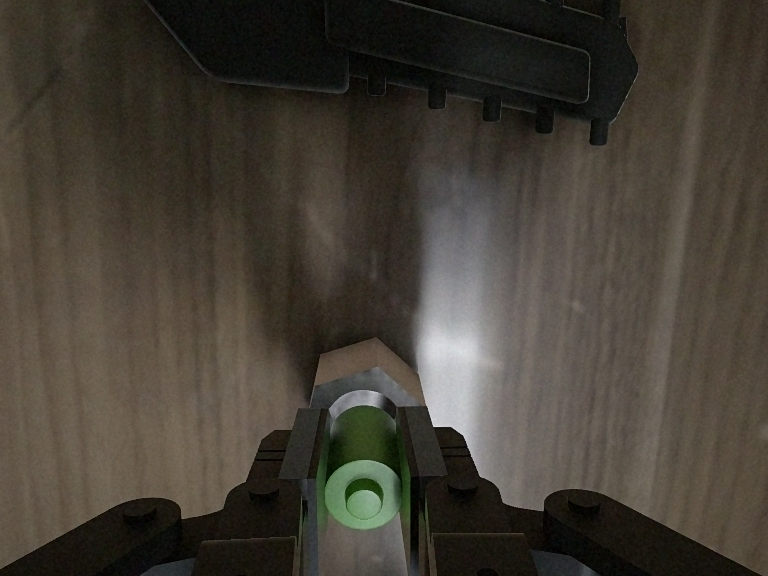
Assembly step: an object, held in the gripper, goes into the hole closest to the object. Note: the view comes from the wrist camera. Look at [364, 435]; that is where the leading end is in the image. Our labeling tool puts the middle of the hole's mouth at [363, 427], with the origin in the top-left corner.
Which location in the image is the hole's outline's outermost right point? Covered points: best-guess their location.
[402, 427]
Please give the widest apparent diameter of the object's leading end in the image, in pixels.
68 px
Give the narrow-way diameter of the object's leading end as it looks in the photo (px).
61 px
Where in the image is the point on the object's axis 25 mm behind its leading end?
[364, 496]
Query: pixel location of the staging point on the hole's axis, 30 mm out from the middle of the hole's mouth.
[363, 487]
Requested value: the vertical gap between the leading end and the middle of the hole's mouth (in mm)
3.9 mm
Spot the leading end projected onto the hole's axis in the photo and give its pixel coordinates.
[363, 433]
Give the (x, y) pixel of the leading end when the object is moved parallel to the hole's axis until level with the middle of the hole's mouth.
[364, 428]
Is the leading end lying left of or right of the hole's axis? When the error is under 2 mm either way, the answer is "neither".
neither
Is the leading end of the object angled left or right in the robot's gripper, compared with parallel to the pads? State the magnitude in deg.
0 degrees
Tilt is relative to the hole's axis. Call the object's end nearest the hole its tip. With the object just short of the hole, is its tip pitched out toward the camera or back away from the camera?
Out toward the camera
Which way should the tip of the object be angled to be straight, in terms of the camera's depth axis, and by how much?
Away from the camera, 5°
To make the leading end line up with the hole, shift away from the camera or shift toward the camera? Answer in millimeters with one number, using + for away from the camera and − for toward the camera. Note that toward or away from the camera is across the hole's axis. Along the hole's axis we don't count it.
-0.4
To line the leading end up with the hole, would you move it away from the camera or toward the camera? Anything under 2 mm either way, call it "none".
none
